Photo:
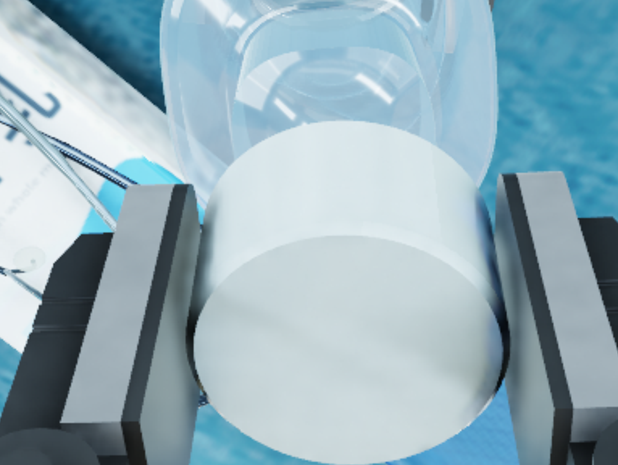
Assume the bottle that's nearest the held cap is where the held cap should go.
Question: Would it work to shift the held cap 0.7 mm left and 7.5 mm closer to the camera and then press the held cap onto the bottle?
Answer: Not yet. Tilt the held cap's tail end 3° right and 17° closer to the camera, pivoting on its leading end. Then make that move, and guide it straight on.
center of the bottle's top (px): (335, 149)
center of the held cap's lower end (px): (347, 244)
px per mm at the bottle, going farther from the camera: 7.7
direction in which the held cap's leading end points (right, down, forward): [0.00, -0.56, 0.83]
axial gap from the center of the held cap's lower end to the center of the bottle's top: 12.5 mm
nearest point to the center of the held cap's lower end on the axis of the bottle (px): (337, 184)
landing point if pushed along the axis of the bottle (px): (344, 206)
